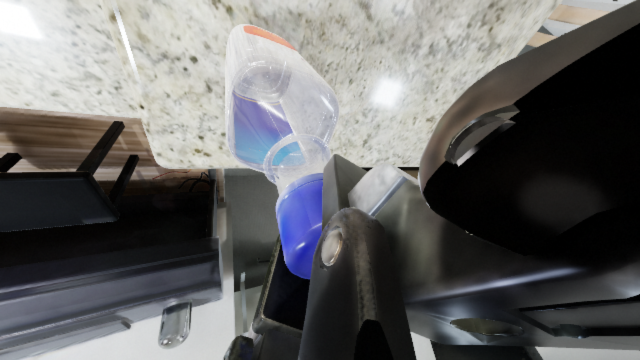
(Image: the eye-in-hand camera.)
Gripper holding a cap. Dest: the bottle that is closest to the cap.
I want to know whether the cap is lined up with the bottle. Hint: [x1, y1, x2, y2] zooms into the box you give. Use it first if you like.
[240, 130, 350, 240]
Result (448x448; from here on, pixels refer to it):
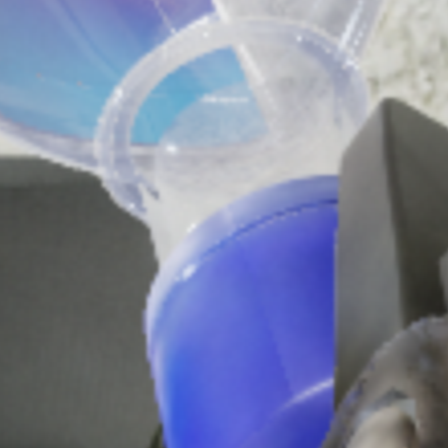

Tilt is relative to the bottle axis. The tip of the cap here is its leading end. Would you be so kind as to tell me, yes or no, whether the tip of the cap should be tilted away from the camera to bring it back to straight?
No

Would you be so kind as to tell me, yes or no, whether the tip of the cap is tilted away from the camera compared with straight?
Yes
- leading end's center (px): (303, 302)
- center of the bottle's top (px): (288, 259)
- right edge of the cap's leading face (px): (446, 245)
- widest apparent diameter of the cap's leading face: 315 px
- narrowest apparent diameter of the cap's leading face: 219 px
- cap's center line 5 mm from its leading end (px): (317, 339)
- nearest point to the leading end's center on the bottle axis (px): (304, 300)
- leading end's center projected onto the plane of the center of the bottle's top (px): (287, 261)
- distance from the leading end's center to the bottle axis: 0.4 mm
